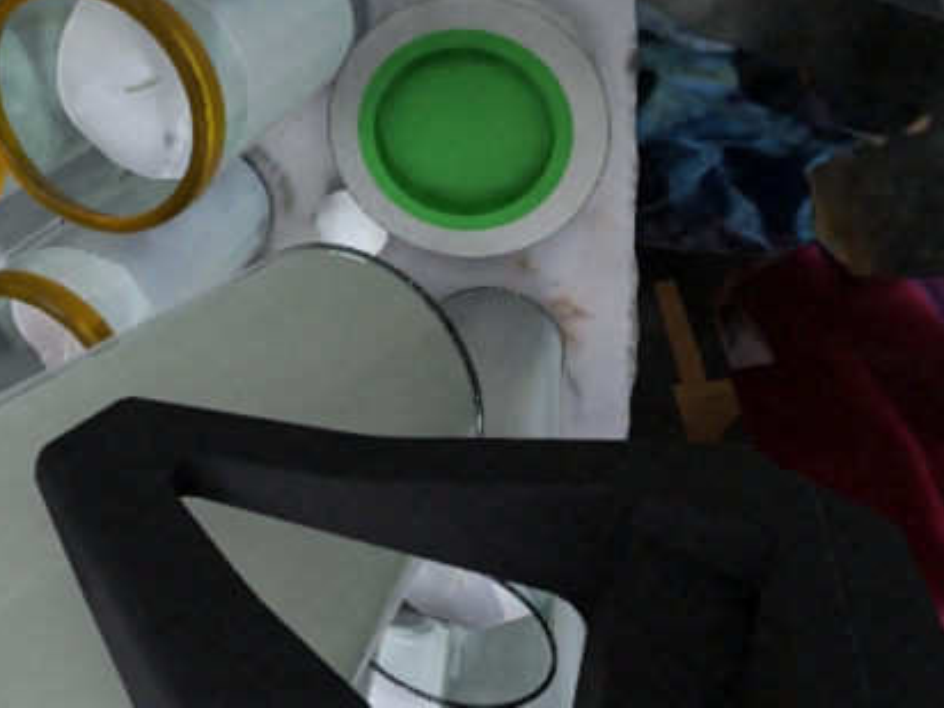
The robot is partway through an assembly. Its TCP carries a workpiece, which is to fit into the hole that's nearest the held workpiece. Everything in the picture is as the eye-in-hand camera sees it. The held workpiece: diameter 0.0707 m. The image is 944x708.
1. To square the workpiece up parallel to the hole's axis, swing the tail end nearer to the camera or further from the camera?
Further
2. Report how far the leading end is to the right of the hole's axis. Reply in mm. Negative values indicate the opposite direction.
-6.6
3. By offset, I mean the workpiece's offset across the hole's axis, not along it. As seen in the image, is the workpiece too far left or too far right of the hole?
Too far left
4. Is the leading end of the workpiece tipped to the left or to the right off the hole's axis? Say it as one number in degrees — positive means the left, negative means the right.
-15.1
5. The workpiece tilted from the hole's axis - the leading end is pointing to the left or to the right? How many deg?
Right, 15.1 deg
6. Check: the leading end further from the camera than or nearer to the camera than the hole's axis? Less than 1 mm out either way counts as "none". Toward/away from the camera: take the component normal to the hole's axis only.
Further
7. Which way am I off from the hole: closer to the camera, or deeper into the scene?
Deeper into the scene.
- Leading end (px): (340, 384)
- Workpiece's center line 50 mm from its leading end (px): (204, 513)
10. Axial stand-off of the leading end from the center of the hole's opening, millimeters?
Unclear at this size: roughly 114 to 142 mm. A closer look would settle it.
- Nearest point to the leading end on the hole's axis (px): (393, 326)
